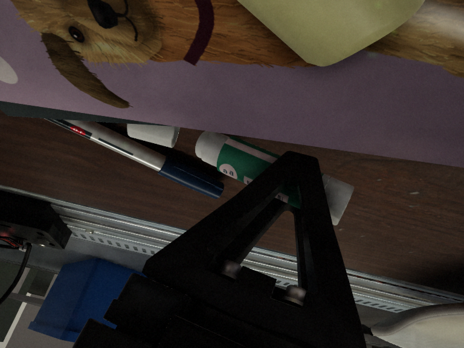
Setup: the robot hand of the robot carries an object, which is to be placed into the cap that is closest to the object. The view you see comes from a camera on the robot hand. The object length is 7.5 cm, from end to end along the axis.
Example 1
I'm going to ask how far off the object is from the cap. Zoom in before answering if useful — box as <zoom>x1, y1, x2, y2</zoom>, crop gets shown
<zoom>130, 70, 270, 210</zoom>
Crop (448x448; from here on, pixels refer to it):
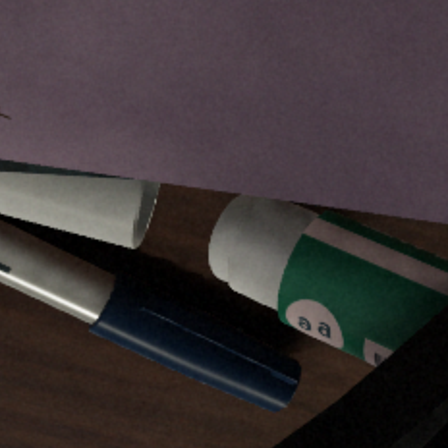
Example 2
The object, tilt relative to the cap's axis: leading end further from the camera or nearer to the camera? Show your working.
If it were straight, the object would be seen about 88° from end-on
It's seen about 65° from end-on
Its tail end leans 88 - 65 = 23° nearer to the camera, so its leading end points further from the camera
Final answer: Further
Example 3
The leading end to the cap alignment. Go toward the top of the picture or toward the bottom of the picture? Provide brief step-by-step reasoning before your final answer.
Leading end at (232, 233), cap at (151, 186)
Gap along the axis ≈ 13.1 mm
Pushed straight in, it lands at (152, 212)
Its miss has a component of 24.4 px toward the bottom of the picture
Scale that way ≈ 6.46 px/mm
Offset = 24.4 / 6.46 = 3.8 mm
Final answer: Up
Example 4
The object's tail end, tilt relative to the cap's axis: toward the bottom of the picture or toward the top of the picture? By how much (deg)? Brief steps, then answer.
Leading end at (232, 233)
30 mm back along its center line: (397, 306)
If it were straight, that would be at (411, 280)
The difference has a component of 27.0 px toward the bottom of the picture
At about 6.38 px/mm, that's 27.0 / 6.38 = 4.2 mm
Its tail end leans asin(4.2 / 30) = 8° that way, so its leading end points toward the top of the picture
Final answer: Down, 8°
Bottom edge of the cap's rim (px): (138, 241)
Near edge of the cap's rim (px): (144, 184)
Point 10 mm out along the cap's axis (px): (216, 203)
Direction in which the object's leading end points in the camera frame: [-0.86, -0.40, 0.31]
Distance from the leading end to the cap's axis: 9.3 mm
